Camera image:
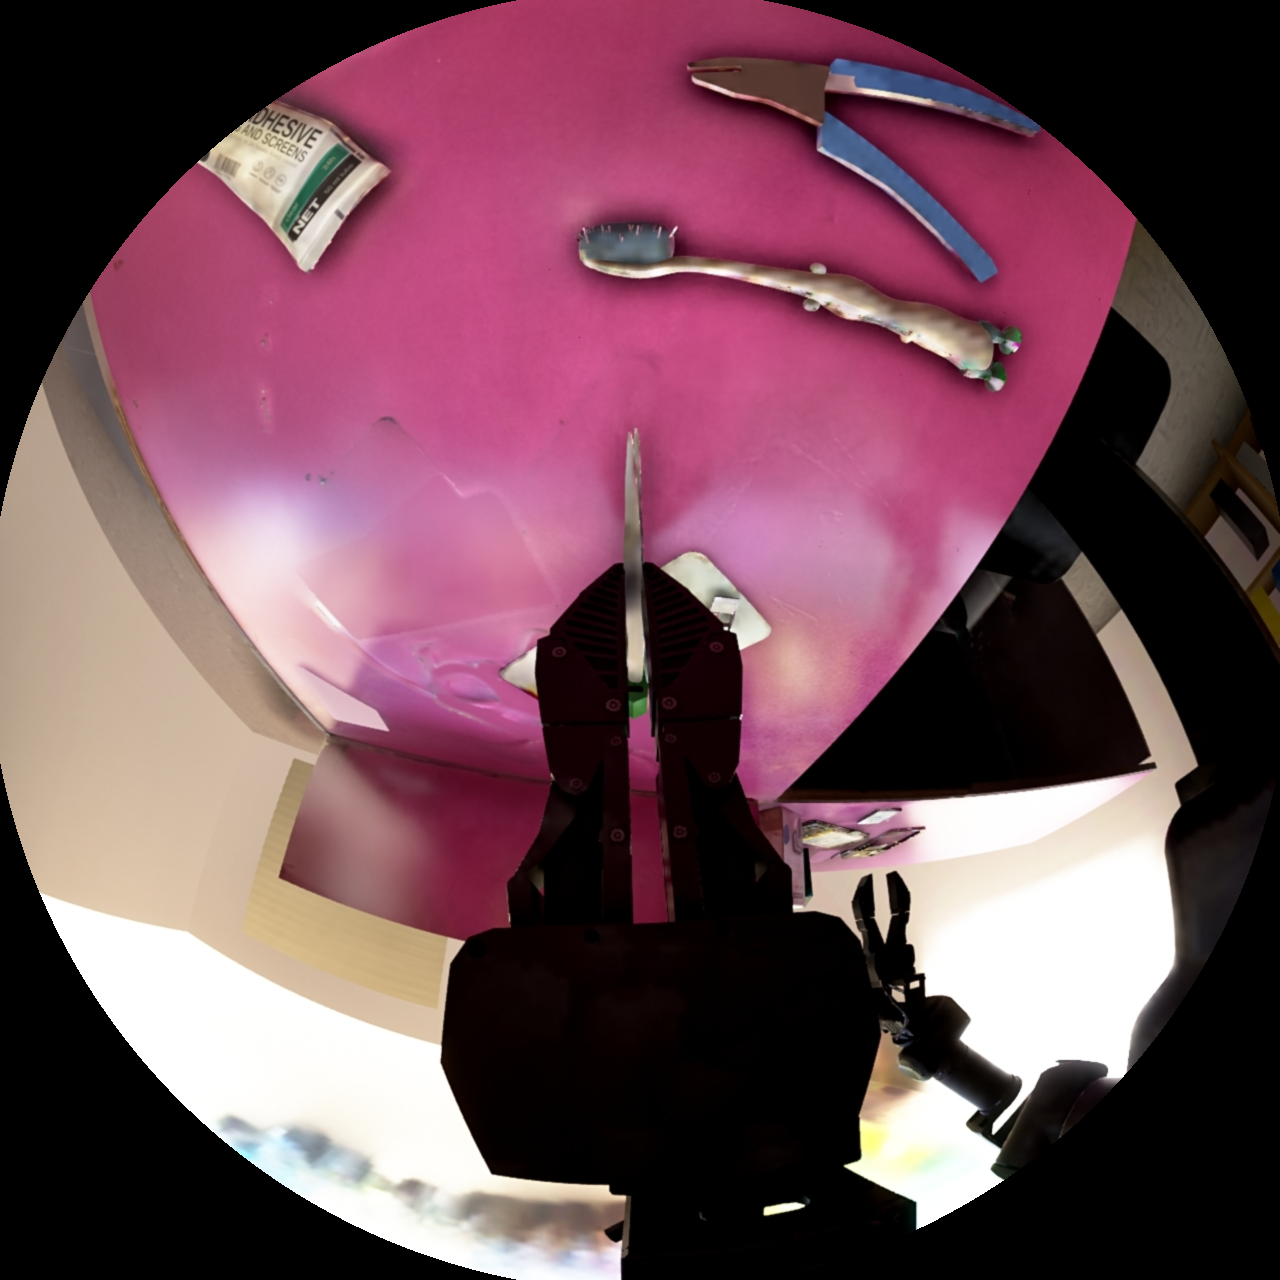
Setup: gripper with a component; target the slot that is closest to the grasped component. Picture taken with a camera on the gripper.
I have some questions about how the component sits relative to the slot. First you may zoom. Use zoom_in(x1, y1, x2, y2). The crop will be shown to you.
zoom_in(590, 630, 690, 730)
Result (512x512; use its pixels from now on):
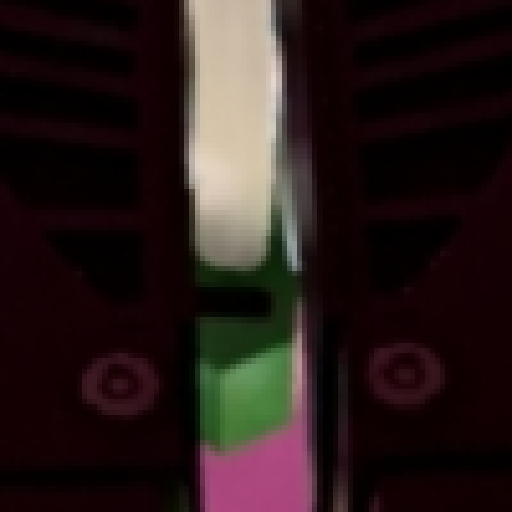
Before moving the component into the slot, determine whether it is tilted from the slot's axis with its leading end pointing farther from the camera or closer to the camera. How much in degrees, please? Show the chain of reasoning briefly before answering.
Leading end at (231,260)
30 mm back along its center line: (230,76)
If it were straight, that would be at (231,76)
The difference has a component of 0.3 px farther from the camera
At about 8.47 px/mm, that's 0.3 / 8.47 = 0.0 mm
Its tail end leans asin(0.0 / 30) = 0° that way
Final answer: 0°
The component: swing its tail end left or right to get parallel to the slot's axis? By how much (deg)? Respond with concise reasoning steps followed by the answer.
Leading end at (231,260)
30 mm back along its center line: (230,76)
If it were straight, that would be at (231,76)
The difference has a component of 0.1 px left
At about 10.88 px/mm, that's 0.1 / 10.88 = 0.0 mm
Its tail end leans asin(0.0 / 30) = 0° that way
Final answer: 0°
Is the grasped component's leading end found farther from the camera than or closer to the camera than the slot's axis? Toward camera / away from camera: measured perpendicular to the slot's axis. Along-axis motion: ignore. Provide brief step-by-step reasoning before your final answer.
Leading end at (231,260), slot at (226,301)
Gap along the axis ≈ 1.5 mm
Pushed straight in, it lands at (231,268)
Its miss has a component of 33.0 px farther from the camera
Scale that way ≈ 8.13 px/mm
Offset = 33.0 / 8.13 = 4.1 mm
Final answer: farther
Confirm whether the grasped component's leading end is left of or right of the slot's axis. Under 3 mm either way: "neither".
neither
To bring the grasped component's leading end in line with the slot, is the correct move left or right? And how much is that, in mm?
0.6 mm left
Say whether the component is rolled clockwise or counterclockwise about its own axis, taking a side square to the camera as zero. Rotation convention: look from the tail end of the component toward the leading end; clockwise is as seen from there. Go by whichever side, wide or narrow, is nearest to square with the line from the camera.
clockwise
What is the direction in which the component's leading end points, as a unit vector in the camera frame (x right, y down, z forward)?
[-0.01, 0.64, 0.77]
